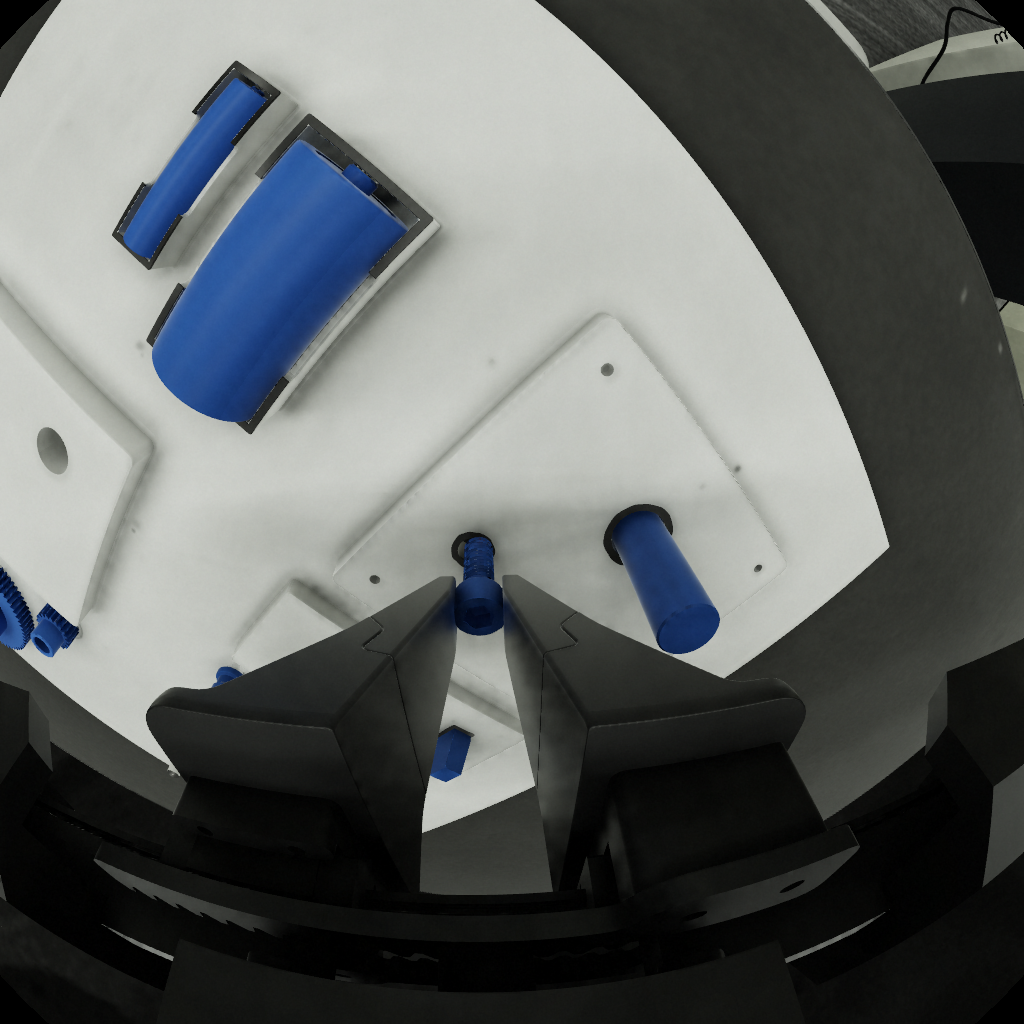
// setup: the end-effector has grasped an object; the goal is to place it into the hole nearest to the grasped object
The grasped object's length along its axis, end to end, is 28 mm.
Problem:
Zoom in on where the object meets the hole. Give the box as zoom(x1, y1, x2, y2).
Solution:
zoom(420, 490, 540, 610)
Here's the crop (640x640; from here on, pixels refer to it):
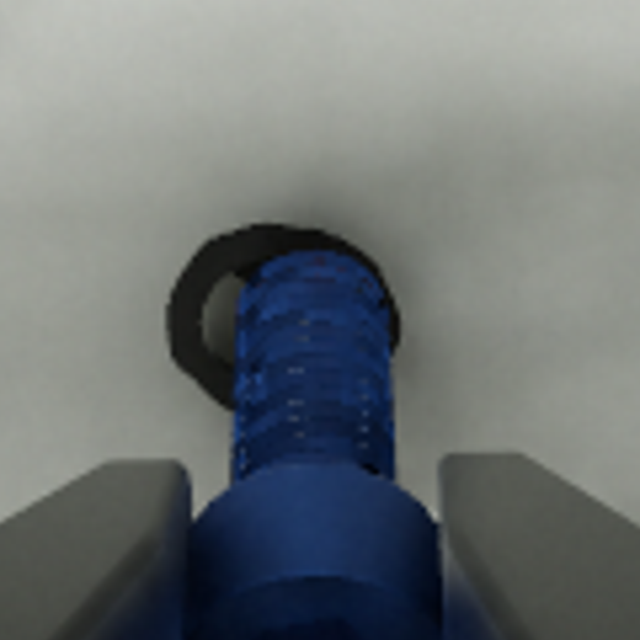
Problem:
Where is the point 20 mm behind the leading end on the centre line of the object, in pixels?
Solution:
x=314, y=561
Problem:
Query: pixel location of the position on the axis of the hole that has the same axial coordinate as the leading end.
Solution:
x=282, y=345
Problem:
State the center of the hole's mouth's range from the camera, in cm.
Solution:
13.8 cm
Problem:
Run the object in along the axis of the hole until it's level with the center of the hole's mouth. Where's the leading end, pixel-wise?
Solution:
x=311, y=292
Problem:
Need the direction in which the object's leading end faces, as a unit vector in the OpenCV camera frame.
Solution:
[-0.06, -0.52, 0.85]
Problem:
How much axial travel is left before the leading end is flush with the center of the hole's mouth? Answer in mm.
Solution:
2 mm
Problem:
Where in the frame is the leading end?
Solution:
x=312, y=313
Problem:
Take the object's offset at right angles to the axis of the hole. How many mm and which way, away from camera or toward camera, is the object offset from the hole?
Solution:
2 mm toward the camera.
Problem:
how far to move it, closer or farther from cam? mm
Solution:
farther, 2 mm
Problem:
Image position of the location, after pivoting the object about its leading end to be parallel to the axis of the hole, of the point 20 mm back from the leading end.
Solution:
x=316, y=553
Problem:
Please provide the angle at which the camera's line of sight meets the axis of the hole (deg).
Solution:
35°
